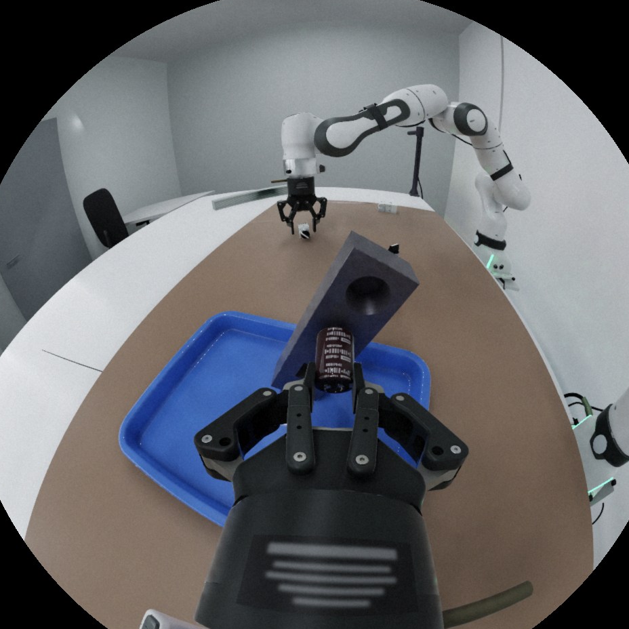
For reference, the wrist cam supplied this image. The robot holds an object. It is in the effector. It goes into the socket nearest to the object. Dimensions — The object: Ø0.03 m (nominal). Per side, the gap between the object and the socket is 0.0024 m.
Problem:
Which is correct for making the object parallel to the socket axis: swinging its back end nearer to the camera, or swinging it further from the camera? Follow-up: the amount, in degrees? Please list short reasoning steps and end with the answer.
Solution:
Leading end at [335, 336]
30 mm back along its center line: [334, 369]
If it were straight, that would be at [334, 364]
The difference has a component of 5.4 px further from the camera
At about 0.86 px/mm, that's 5.4 / 0.86 = 6.3 mm
Its back end leans asin(6.3 / 30) = 12° that way, so its leading end points nearer to the camera
=> Nearer, 12 degrees
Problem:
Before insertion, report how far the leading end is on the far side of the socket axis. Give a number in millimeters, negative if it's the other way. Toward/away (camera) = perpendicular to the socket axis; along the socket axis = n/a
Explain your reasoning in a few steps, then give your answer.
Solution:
Leading end at [335, 336], socket at [335, 340]
Gap along the axis ≈ 6.4 mm
Pushed straight in, it lands at [335, 331]
Its miss has a component of 9.3 px nearer to the camera
Scale that way ≈ 0.86 px/mm
Offset = 9.3 / 0.86 = 10.8 mm
=> -10.8
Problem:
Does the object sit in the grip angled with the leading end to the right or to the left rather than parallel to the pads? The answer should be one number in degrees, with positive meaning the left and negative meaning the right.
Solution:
1
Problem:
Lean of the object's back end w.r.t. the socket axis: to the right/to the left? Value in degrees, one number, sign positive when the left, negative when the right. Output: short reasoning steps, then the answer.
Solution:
Leading end at [335, 336]
30 mm back along its center line: [334, 369]
If it were straight, that would be at [334, 364]
The difference has a component of 0.6 px to the right
At about 1.35 px/mm, that's 0.6 / 1.35 = 0.4 mm
Its back end leans asin(0.4 / 30) = 1° that way, so its leading end points to the left
=> -1
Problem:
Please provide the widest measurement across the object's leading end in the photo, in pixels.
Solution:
36 px
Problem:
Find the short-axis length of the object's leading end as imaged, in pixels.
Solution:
21 px
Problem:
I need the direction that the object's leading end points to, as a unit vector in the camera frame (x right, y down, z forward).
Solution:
[0.06, -0.83, 0.55]
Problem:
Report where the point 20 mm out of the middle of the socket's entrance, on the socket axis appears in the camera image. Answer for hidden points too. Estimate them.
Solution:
[334, 358]
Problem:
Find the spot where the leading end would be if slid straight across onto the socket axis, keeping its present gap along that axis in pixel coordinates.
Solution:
[334, 346]
